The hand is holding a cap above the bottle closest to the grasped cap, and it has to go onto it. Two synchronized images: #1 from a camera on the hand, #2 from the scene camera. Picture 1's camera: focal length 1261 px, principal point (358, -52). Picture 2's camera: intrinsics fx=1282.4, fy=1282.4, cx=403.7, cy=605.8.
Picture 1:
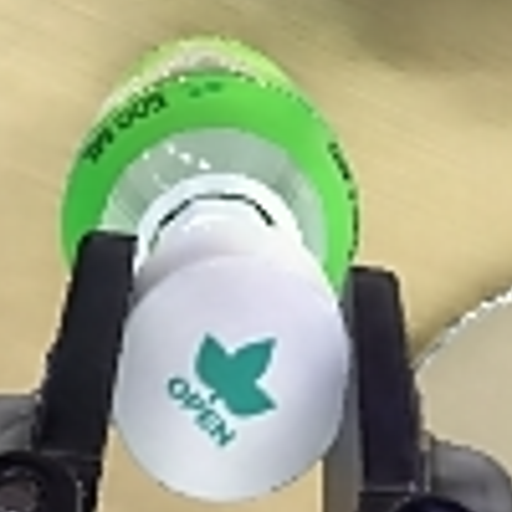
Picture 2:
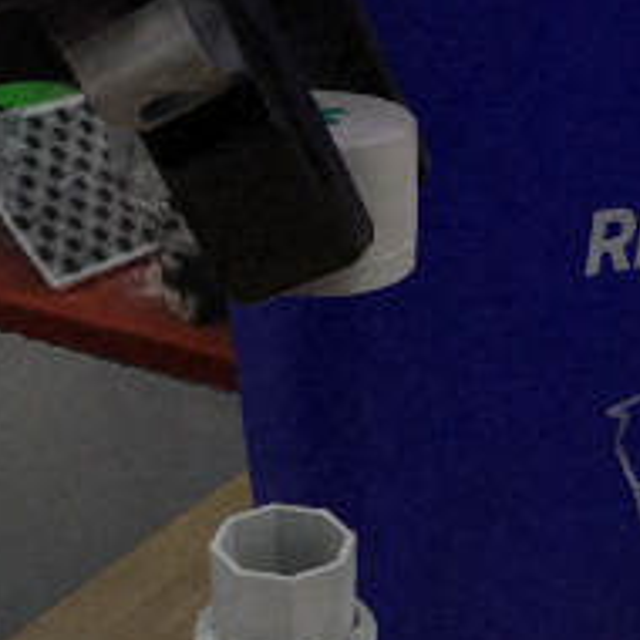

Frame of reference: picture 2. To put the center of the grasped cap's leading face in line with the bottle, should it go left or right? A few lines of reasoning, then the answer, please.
Leading end at (313, 260), bottle at (282, 541)
Gap along the axis ≈ 49.2 mm
Pushed straight on, it lands at (316, 543)
Its miss has a component of 33.4 px right
Scale that way ≈ 5.92 px/mm
Offset = 33.4 / 5.92 = 5.6 mm
Answer: left
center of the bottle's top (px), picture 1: (219, 283)
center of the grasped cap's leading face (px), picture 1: (227, 329)
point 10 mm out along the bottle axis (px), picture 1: (221, 298)
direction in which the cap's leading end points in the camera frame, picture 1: [-0.13, 0.02, 0.99]
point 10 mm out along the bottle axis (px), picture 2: (281, 489)
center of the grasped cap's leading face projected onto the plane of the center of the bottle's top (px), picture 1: (219, 250)
